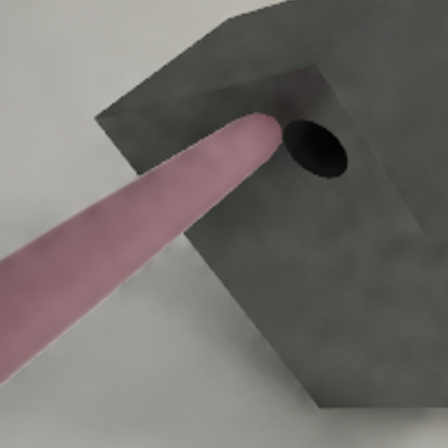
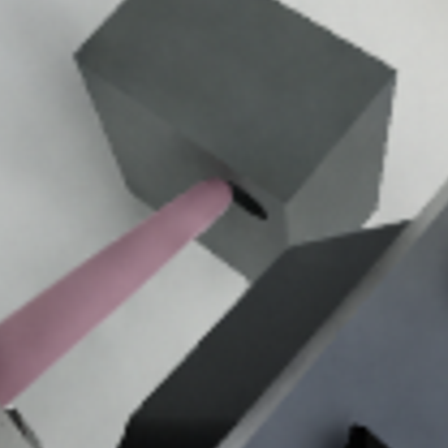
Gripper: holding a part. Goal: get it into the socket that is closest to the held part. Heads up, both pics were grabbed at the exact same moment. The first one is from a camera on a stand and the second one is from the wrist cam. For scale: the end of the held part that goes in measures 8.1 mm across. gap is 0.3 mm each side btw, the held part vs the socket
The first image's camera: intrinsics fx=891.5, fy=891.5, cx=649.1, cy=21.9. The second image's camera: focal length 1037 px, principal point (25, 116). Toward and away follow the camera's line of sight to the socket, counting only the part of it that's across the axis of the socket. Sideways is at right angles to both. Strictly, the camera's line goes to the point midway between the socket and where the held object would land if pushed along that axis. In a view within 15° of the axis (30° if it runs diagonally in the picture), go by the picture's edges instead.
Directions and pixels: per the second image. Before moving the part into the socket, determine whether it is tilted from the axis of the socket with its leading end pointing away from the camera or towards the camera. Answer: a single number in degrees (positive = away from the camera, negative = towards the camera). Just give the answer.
1
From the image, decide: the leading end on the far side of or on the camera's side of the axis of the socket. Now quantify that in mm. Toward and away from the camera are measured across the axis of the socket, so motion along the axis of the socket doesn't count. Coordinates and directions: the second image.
4.2 mm to the camera's side
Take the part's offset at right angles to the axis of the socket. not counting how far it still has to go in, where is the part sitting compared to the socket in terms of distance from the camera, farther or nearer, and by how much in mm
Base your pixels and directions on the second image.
nearer, 4.2 mm
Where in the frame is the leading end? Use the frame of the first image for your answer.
(273, 124)
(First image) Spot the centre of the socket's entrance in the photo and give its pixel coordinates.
(315, 149)
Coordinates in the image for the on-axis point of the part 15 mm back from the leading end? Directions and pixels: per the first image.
(161, 204)
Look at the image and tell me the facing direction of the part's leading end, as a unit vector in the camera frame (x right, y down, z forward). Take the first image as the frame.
[0.47, -0.47, 0.75]
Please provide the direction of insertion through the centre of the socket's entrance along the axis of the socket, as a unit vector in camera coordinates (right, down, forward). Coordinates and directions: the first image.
[0.30, -0.50, 0.81]
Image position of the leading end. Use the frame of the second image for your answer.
(225, 185)
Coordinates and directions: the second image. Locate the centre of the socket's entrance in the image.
(244, 200)
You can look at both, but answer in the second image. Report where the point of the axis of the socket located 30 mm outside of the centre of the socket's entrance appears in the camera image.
(118, 349)
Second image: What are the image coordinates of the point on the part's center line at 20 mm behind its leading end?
(123, 266)
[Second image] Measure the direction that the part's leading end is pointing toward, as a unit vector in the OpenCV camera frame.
[0.79, -0.59, 0.16]
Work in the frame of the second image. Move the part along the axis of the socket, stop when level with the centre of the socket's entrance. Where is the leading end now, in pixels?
(230, 179)
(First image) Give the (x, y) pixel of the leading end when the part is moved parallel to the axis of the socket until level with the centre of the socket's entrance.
(280, 118)
